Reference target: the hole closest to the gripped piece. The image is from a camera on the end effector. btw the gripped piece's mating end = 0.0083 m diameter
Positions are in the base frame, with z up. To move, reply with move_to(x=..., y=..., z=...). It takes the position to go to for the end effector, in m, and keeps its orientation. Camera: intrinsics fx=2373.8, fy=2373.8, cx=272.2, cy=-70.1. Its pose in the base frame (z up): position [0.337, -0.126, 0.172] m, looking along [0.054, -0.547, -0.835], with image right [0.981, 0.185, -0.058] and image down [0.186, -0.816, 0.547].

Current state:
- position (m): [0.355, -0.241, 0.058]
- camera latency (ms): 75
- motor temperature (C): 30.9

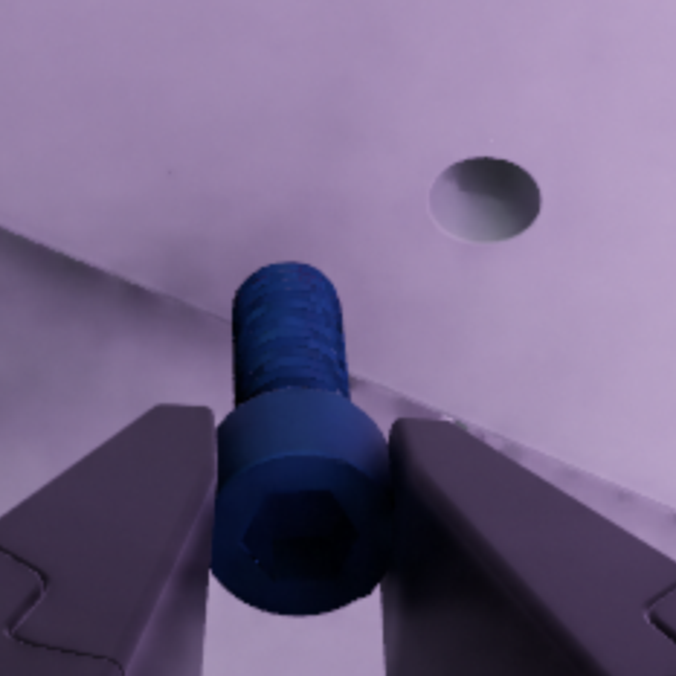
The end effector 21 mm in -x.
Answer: move_to(x=0.334, y=-0.241, z=0.058)
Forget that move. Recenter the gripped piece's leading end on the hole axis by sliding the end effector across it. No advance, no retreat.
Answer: move_to(x=0.371, y=-0.242, z=0.058)
